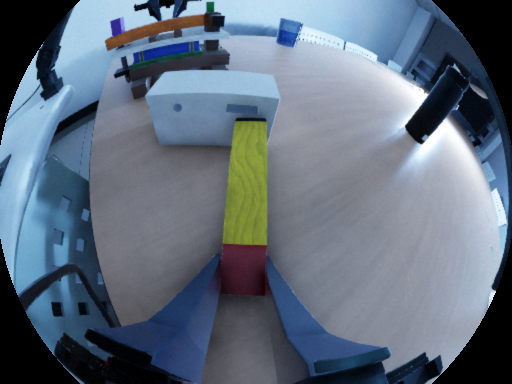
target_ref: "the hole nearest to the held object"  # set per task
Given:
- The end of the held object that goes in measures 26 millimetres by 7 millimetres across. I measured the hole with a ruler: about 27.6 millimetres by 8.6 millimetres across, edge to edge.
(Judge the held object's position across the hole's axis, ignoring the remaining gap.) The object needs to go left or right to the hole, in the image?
Left
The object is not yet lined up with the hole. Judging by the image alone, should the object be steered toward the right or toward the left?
Toward the left
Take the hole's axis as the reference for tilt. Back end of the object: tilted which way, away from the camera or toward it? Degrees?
Away from the camera, 11°
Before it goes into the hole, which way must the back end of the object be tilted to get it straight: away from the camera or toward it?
The back end must be tilted 11° toward the camera.
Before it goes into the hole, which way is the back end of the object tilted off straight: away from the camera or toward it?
The back end is tilted 11° away from the camera.
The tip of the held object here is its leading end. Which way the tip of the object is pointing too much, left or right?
It points too much to the right.
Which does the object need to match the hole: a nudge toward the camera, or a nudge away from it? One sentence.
It needs a nudge toward the camera.
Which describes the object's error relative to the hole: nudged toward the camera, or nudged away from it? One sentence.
It's nudged away from the camera.
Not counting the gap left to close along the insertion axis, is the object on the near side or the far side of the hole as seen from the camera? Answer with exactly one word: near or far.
far
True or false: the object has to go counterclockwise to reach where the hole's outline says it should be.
False.
